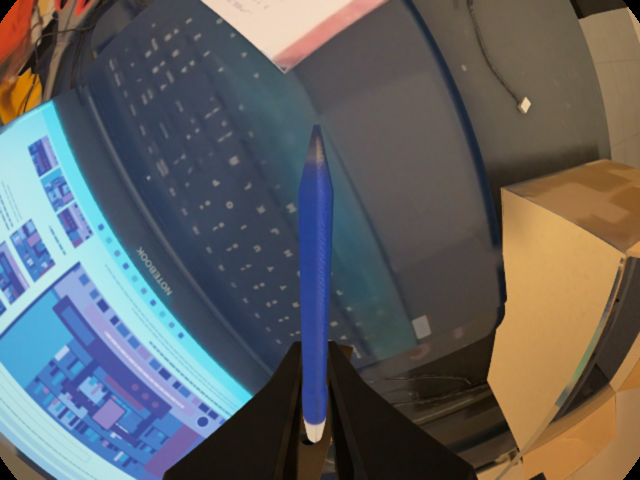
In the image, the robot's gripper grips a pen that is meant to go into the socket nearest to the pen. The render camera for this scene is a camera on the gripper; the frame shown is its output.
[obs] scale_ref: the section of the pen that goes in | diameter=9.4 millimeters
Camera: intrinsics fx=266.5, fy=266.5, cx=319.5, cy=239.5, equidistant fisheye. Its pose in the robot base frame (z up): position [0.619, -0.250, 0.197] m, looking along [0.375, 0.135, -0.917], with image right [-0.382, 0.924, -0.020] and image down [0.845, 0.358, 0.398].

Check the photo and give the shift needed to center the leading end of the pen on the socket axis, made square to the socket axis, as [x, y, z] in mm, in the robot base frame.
[1.2, -3.7, -1.8]
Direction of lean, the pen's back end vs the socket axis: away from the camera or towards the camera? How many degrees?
towards, 1°
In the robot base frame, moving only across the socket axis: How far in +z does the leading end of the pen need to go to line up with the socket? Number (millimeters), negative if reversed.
-1.8
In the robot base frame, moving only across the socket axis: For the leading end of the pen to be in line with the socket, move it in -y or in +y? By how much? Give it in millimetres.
-y, 3.7 mm
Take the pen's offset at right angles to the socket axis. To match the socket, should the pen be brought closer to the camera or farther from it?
Farther
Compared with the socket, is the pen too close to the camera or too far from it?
Too close
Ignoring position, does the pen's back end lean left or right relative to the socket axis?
left
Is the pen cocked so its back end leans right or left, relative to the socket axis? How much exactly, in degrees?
left, 4°
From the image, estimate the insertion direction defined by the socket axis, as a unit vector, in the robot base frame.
[0.95, 0.31, 0.00]
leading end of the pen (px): (314, 440)
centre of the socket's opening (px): (308, 438)
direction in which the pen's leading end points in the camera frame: [-0.01, 0.92, 0.40]
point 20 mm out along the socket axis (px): (310, 424)
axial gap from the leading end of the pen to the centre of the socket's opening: 0.3 mm
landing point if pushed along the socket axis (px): (314, 440)
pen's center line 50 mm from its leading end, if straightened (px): (321, 401)
